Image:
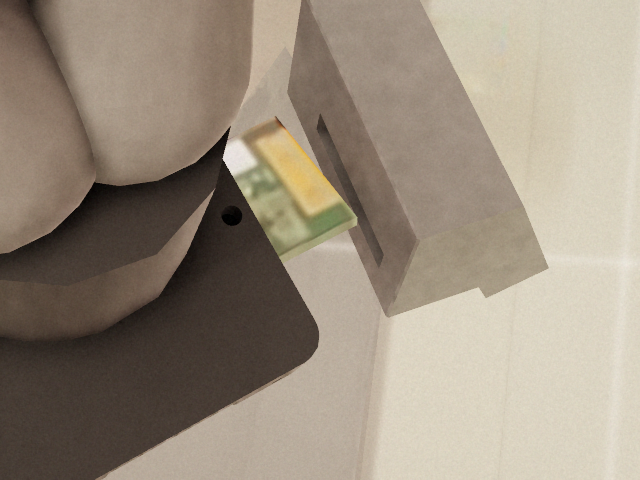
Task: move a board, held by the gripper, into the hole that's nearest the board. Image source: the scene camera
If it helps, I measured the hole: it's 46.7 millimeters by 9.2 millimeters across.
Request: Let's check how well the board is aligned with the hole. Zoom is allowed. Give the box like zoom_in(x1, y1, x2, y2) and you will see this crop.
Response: zoom_in(150, 0, 540, 390)
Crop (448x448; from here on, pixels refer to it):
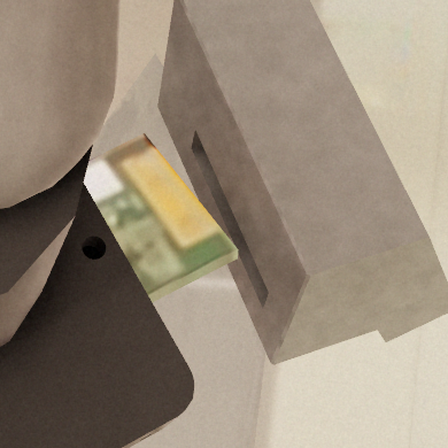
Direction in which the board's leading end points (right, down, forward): [0.85, -0.45, 0.29]
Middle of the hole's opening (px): [228, 217]
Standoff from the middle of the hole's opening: 6 mm
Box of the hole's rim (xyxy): [191, 129, 268, 308]
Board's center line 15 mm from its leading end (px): [138, 220]
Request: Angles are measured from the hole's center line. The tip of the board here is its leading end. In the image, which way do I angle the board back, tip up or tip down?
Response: Tip down
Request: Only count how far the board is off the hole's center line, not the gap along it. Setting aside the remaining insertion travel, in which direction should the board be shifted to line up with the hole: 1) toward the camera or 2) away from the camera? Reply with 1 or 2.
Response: 1
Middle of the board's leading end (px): [191, 193]
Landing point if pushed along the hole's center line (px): [214, 186]
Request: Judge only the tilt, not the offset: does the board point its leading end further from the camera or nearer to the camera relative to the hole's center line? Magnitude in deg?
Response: Further, 3°
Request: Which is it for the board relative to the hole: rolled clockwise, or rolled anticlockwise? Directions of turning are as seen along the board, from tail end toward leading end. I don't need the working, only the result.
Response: Anticlockwise
